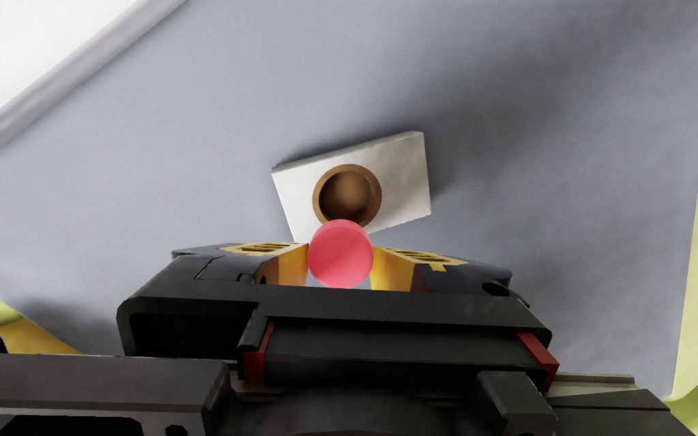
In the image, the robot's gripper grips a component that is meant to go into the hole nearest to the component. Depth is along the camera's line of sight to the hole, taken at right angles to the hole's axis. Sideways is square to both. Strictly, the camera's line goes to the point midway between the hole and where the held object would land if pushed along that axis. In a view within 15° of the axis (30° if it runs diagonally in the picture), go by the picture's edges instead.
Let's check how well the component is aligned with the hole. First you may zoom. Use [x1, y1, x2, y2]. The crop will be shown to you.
[220, 100, 450, 330]
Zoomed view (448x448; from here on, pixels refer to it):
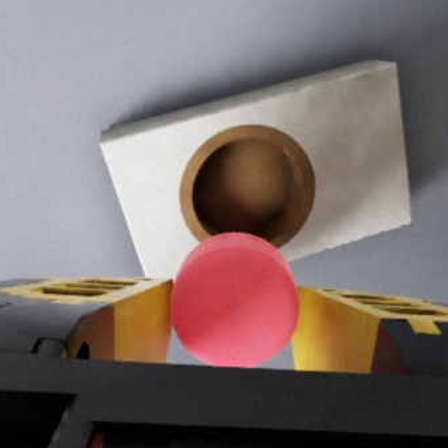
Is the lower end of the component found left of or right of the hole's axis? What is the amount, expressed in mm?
Left, 16 mm
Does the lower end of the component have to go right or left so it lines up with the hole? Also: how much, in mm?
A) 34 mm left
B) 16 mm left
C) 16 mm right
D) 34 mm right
C
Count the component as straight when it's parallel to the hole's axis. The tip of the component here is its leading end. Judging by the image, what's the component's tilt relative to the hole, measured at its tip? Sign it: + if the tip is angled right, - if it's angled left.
7°
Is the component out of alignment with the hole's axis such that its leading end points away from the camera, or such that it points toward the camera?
Away
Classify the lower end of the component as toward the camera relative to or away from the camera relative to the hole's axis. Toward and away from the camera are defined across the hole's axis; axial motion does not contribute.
Away
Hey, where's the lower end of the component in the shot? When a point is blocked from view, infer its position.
[234, 288]
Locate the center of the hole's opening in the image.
[249, 194]
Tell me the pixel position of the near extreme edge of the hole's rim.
[222, 145]
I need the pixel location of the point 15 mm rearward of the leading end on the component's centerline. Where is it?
[234, 310]
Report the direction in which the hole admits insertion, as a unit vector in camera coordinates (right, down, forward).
[-0.23, -0.35, 0.91]
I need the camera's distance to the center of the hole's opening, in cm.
15.1 cm
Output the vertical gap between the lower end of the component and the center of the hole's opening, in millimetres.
16 mm
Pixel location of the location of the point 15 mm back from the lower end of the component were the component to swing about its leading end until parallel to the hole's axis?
[247, 316]
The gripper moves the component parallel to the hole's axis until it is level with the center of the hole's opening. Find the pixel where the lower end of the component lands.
[223, 264]
